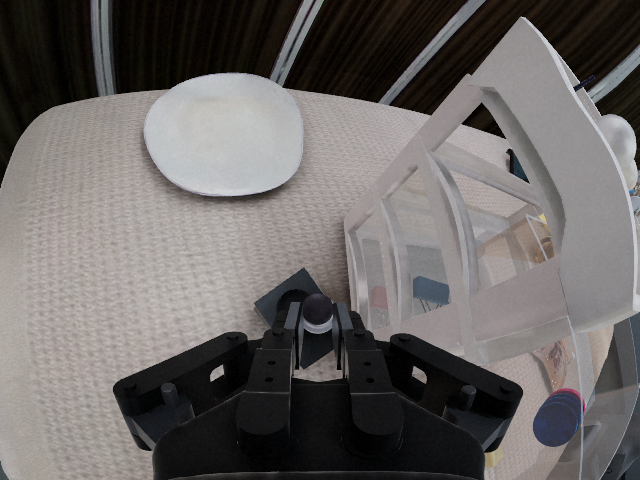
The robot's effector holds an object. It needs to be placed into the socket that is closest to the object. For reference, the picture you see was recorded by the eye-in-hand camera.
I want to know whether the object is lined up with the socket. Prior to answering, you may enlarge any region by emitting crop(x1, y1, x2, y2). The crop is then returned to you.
crop(260, 240, 410, 390)
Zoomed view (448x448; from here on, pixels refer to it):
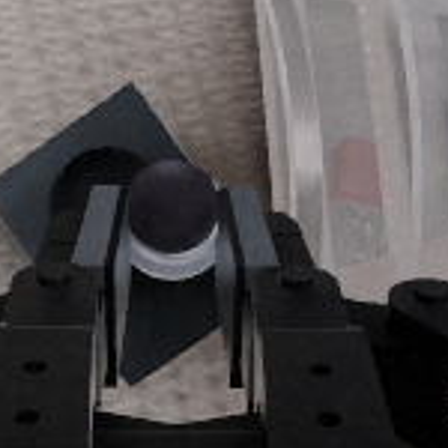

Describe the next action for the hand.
Swing the object's rear end 20 deg down in the image, pivoting on its leading end. Move the object 13.7 mm left and 2.0 mm up in the image. Then guide it straight in.

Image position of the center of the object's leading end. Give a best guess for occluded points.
x=173, y=224

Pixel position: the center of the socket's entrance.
x=108, y=207

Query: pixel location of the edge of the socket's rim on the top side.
x=108, y=147

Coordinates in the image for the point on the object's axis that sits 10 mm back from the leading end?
x=173, y=214

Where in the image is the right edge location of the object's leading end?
x=230, y=223

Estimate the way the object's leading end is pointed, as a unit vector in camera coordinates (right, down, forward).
[-0.02, 0.45, 0.89]

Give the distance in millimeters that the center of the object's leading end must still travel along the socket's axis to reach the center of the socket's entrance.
Can't tell exactly from nearly end-on: probably 7 to 26 mm. A side view would help.

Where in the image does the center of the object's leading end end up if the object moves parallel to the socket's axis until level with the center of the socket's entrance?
x=172, y=216

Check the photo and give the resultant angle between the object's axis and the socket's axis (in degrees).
20 deg
